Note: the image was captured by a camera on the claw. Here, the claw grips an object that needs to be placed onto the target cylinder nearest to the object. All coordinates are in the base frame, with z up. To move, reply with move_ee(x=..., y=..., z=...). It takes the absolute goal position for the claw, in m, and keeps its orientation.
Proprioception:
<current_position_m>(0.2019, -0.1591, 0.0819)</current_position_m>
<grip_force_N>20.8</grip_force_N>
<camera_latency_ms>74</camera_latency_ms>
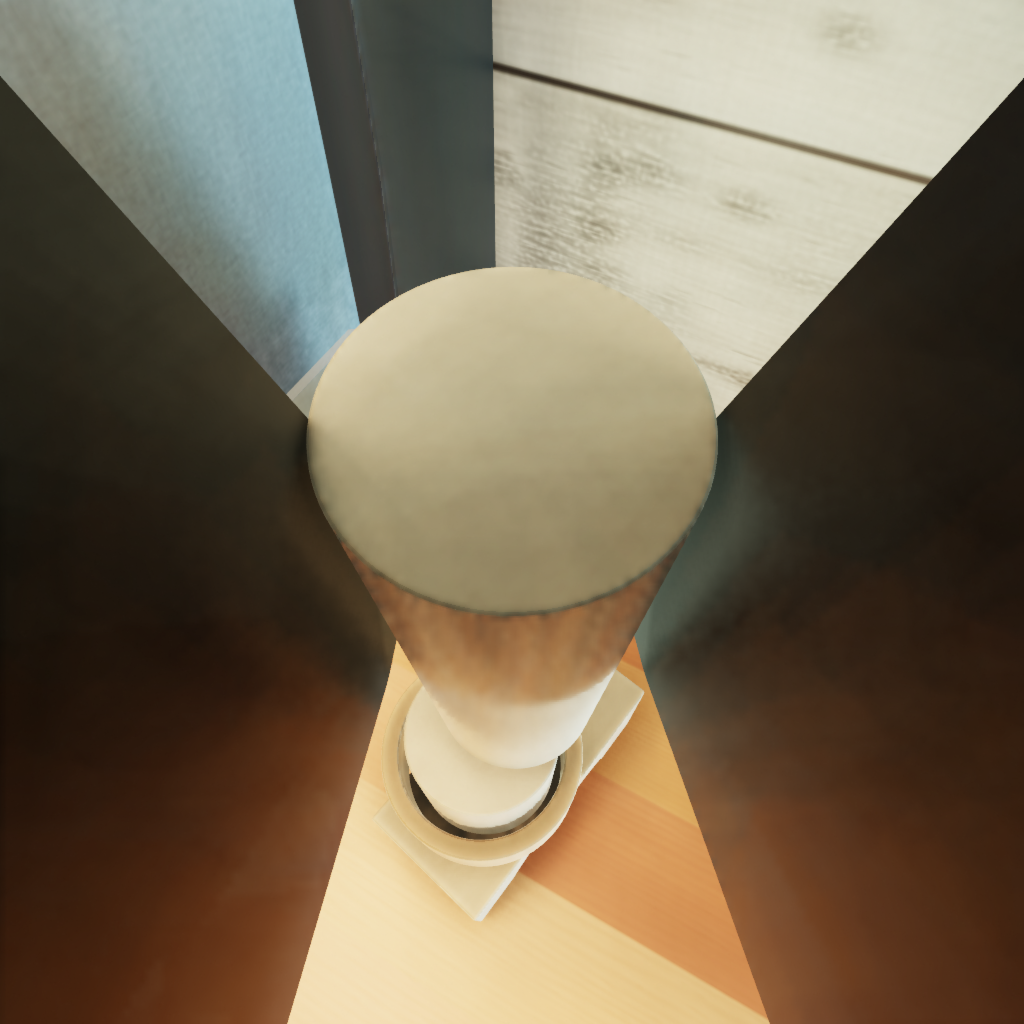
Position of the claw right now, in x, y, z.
(0.2019, -0.1591, 0.0819)

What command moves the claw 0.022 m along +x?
move_ee(x=0.2239, y=-0.1591, z=0.0819)
